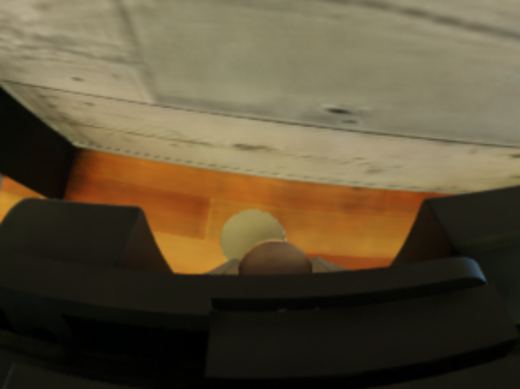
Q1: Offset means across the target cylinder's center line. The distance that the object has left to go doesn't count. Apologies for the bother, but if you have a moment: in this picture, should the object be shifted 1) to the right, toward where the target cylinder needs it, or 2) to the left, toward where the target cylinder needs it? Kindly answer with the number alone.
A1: 2
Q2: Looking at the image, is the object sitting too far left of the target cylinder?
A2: No
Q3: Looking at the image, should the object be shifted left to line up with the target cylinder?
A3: Yes
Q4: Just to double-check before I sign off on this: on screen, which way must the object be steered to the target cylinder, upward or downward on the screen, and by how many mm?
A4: Upward, 13.5 mm
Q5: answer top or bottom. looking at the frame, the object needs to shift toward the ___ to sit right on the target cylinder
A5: top
